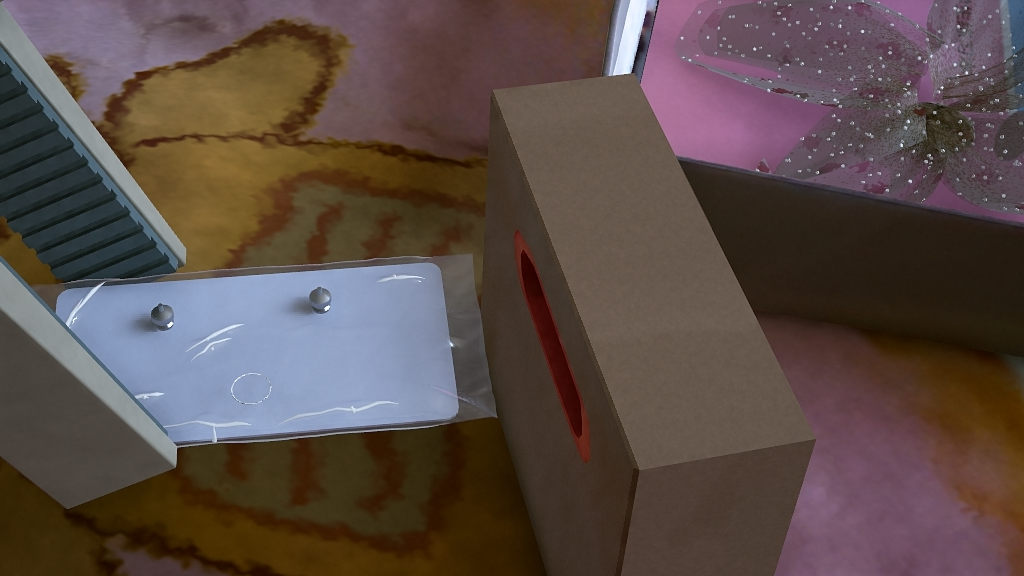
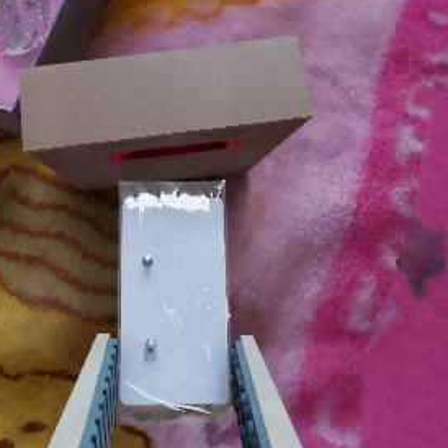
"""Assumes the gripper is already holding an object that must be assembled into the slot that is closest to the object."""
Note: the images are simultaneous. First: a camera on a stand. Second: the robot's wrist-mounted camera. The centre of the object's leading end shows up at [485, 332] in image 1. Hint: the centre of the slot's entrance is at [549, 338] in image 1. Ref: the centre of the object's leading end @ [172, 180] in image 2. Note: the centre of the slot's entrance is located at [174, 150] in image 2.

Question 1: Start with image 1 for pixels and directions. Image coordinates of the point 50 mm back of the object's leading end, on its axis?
[195, 354]
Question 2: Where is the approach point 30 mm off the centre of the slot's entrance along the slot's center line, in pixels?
[382, 364]
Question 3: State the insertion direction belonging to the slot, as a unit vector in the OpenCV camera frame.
[0.97, -0.14, 0.20]
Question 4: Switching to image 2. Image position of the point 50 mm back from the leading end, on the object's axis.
[172, 326]
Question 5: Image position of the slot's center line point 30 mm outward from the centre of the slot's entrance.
[184, 232]
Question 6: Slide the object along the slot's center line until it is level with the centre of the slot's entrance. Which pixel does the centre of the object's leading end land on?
[168, 150]
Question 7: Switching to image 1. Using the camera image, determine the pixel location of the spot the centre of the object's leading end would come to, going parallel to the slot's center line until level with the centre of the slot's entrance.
[547, 323]
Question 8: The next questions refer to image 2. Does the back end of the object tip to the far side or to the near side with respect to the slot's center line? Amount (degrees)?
far side, 0.8°
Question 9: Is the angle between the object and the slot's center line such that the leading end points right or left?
right
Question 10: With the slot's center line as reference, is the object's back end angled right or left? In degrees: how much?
left, 7.1°
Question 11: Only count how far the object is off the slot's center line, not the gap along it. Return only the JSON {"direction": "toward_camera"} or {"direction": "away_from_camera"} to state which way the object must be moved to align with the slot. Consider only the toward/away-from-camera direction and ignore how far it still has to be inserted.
{"direction": "away_from_camera"}
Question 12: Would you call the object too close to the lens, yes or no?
Yes
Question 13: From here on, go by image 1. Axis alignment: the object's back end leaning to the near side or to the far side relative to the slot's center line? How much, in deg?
far side, 5.5°
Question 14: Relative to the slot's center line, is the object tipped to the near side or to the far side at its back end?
far side
